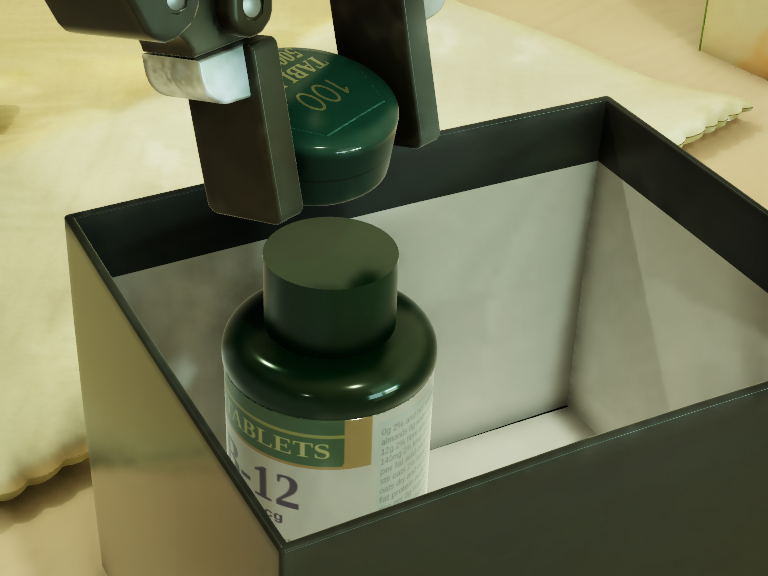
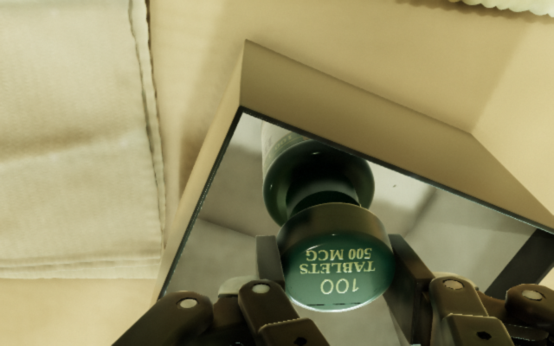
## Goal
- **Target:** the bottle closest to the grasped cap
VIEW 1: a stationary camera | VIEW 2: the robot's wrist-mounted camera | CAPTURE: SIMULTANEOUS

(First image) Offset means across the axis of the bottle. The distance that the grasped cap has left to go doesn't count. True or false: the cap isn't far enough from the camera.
False
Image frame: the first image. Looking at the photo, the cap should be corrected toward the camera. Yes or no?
Yes
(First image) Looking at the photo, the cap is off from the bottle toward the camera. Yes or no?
No
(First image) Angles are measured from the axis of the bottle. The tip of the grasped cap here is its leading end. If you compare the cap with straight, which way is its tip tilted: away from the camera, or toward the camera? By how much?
Away from the camera, 7 degrees
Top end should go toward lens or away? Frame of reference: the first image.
away
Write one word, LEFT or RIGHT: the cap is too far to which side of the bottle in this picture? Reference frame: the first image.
LEFT
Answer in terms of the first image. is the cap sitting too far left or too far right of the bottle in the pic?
too far left
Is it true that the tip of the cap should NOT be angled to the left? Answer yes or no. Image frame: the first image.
yes
